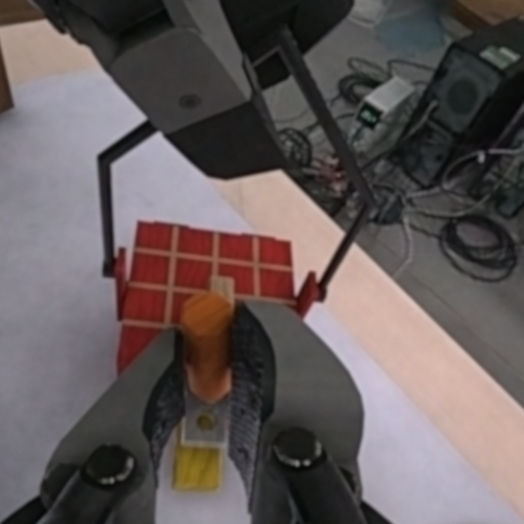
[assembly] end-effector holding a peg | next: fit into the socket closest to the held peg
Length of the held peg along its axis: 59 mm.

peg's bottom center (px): (210, 399)
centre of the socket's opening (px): (205, 418)
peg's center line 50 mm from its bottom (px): (208, 329)
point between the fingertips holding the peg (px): (209, 332)
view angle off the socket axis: 22 deg
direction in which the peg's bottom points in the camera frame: [-0.02, 0.48, 0.88]
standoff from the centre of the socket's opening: 15.4 mm
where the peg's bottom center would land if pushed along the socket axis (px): (205, 414)
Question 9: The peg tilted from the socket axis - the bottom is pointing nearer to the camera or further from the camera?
further
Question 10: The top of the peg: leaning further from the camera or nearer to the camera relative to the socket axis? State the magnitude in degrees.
nearer, 5 deg
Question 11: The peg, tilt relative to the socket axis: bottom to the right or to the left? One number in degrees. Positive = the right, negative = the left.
8
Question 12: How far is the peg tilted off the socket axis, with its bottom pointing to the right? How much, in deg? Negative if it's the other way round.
8
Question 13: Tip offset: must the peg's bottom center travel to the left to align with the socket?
no
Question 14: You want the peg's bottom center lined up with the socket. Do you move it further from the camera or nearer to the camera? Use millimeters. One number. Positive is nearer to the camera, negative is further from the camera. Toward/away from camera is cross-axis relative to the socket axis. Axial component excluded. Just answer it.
1.5
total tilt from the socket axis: 9 deg
